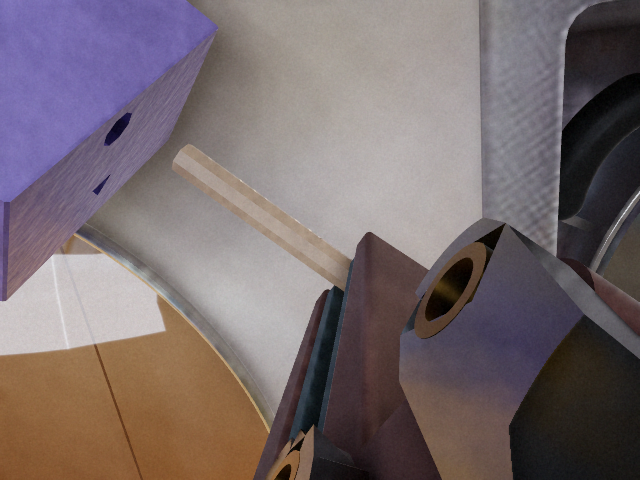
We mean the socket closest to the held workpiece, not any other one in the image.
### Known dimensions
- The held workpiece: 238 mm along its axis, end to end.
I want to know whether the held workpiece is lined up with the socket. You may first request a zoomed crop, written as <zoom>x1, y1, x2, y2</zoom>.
<zoom>60, 80, 320, 340</zoom>
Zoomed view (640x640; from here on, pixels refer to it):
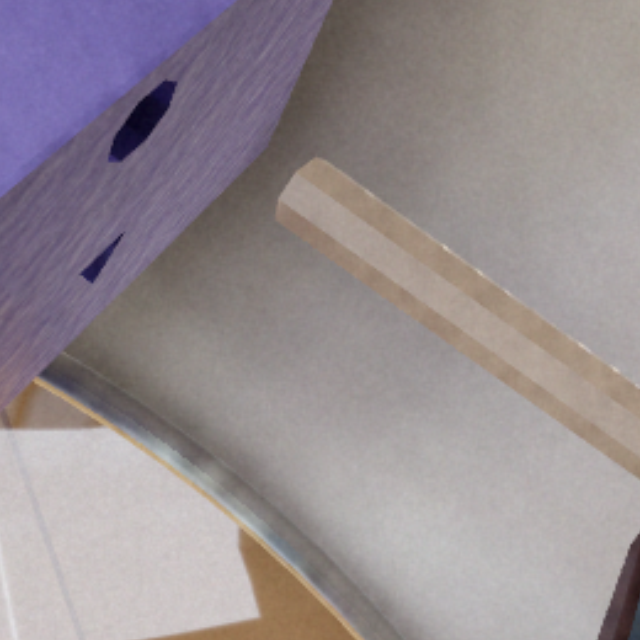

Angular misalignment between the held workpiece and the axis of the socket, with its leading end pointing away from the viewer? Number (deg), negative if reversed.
13

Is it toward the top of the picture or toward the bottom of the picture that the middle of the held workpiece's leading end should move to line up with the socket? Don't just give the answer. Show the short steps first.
Leading end at (301, 189), socket at (142, 121)
Gap along the axis ≈ 13.8 mm
Pushed straight in, it lands at (159, 85)
Its miss has a component of 39.1 px toward the top of the picture
Scale that way ≈ 12.09 px/mm
Offset = 39.1 / 12.09 = 3.2 mm
So: Down
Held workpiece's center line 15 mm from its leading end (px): (445, 293)
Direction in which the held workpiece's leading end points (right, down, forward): [-0.81, -0.58, 0.04]
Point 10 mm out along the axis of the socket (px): (243, 195)
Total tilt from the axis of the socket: 13°
